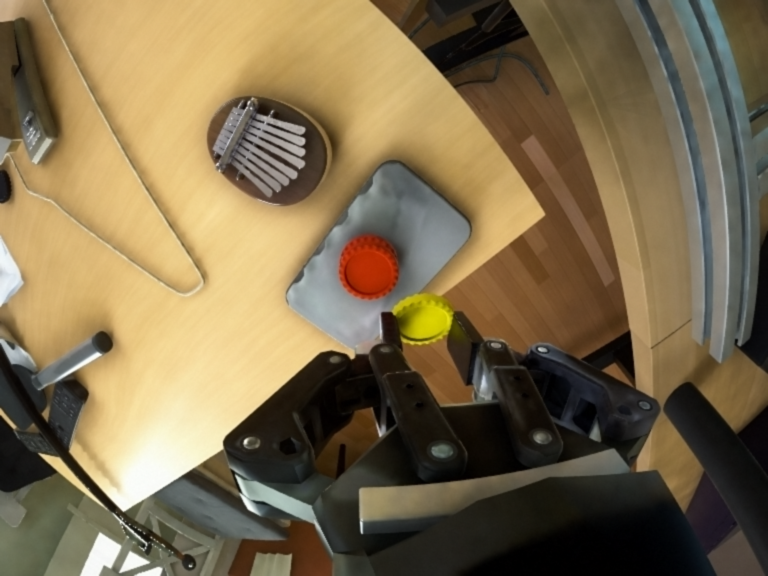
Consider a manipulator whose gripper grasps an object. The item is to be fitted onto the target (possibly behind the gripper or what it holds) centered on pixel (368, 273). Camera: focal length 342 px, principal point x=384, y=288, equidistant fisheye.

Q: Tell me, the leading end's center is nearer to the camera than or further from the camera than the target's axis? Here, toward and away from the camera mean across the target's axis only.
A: further
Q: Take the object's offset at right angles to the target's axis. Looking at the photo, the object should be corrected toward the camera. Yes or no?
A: Yes
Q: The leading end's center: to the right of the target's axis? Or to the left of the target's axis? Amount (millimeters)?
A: right, 26.2 mm
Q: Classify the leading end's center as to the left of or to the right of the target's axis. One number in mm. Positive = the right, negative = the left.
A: +26.2
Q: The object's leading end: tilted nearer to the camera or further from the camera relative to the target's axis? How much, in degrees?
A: nearer, 16 degrees
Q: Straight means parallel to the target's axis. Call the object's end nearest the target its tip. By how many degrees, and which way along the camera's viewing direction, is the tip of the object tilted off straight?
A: 16° toward the camera
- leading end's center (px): x=421, y=315
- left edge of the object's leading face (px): x=389, y=318
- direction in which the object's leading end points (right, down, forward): [-0.06, -0.67, 0.74]
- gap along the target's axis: 19.9 mm
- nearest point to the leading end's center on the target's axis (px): x=366, y=290
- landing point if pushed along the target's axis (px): x=418, y=297
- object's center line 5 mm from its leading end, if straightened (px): x=422, y=321
